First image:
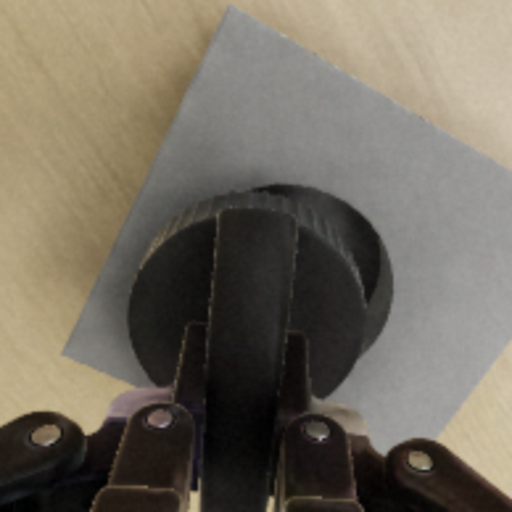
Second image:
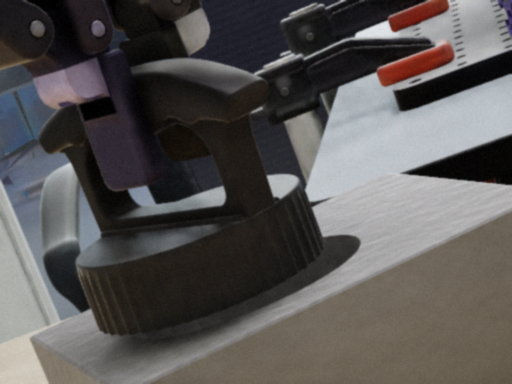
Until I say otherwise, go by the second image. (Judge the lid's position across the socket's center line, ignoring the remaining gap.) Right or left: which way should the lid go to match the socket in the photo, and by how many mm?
Right, 8.8 mm
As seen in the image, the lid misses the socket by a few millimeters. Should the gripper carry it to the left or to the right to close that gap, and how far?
To the right, 8.8 mm
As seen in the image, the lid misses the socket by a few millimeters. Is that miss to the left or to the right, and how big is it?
To the left, 8.8 mm
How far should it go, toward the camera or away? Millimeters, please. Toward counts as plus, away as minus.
-6.3 mm
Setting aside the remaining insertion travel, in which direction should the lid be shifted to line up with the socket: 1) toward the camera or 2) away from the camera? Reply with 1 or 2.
2
